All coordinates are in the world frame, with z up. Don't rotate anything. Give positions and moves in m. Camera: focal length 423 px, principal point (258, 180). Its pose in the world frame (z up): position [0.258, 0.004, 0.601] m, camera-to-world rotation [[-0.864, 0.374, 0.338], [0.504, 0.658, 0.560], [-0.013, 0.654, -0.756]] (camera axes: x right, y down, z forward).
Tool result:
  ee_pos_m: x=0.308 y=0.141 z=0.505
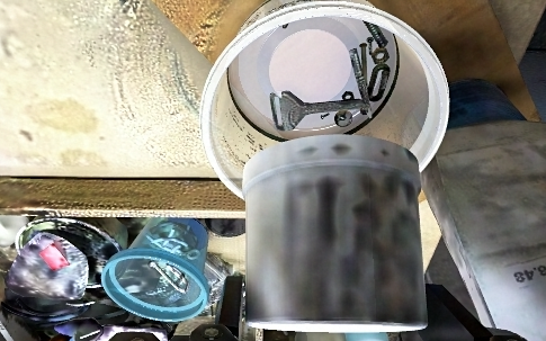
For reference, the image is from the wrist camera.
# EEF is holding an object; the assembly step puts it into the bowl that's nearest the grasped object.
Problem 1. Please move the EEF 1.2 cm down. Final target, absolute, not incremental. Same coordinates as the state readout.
x=0.308 y=0.141 z=0.493
